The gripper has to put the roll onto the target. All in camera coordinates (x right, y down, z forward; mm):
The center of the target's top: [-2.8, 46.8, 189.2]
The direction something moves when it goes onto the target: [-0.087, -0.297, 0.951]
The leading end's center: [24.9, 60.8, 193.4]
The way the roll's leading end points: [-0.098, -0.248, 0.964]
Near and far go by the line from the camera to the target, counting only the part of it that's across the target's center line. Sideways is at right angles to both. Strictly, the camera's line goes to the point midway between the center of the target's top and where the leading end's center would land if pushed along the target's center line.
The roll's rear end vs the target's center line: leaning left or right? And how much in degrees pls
right, 1 degree
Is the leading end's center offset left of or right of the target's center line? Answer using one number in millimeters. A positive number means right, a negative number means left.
+23
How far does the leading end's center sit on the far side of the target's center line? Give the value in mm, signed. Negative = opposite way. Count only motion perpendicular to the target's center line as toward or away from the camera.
+21
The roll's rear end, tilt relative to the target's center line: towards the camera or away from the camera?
towards
